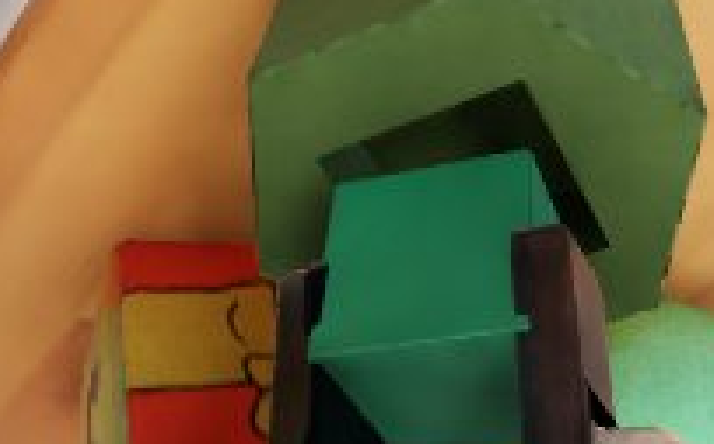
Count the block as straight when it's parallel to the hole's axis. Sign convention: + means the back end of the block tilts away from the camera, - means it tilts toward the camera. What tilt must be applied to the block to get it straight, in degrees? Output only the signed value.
-11
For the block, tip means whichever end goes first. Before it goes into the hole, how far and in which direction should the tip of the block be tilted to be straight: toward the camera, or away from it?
11° away from the camera
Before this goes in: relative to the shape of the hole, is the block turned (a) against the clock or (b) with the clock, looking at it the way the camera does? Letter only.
b
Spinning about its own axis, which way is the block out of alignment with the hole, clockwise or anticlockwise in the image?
It's out clockwise.
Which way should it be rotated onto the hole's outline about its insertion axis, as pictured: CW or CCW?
CCW
